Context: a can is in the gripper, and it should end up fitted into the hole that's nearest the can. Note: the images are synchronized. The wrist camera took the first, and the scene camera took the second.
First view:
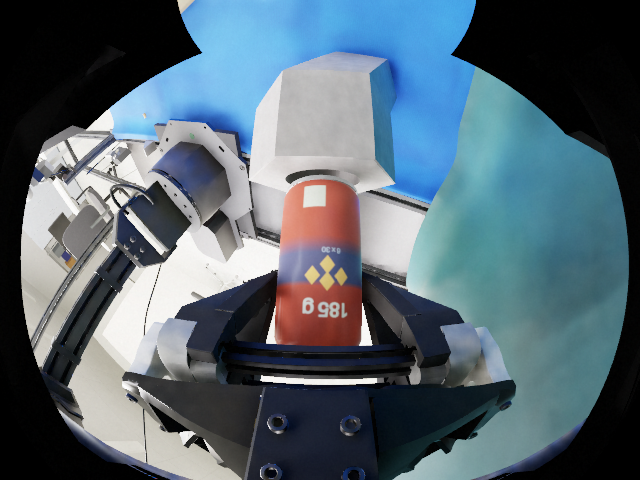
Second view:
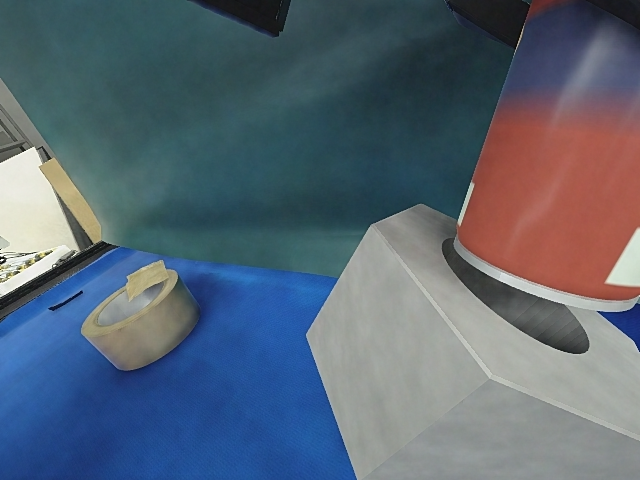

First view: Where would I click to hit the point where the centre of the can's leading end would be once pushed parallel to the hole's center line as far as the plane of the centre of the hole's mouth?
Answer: [322, 180]
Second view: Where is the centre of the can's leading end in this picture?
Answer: [532, 264]
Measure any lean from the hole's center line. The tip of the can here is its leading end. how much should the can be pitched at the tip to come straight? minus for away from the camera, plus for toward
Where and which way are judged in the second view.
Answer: +4.2°
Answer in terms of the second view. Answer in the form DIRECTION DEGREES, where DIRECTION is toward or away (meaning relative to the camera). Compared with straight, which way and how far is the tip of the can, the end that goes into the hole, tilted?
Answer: away 4.2
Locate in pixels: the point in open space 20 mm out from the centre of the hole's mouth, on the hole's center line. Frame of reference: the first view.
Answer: [322, 207]
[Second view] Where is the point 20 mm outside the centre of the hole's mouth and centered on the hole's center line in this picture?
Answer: [554, 242]
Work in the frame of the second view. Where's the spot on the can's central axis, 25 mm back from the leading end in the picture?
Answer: [566, 192]
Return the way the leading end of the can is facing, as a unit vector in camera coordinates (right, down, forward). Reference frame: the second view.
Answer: [-0.14, 0.91, 0.39]
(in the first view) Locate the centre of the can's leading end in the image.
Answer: [322, 194]
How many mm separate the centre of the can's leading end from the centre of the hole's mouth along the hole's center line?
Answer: 10.5 mm
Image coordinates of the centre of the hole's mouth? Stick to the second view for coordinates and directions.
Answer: [509, 285]
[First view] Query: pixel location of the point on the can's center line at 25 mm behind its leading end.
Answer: [321, 227]
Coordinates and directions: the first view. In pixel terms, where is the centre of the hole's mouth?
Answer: [322, 180]
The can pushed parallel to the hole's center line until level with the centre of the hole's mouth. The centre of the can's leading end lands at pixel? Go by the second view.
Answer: [510, 286]
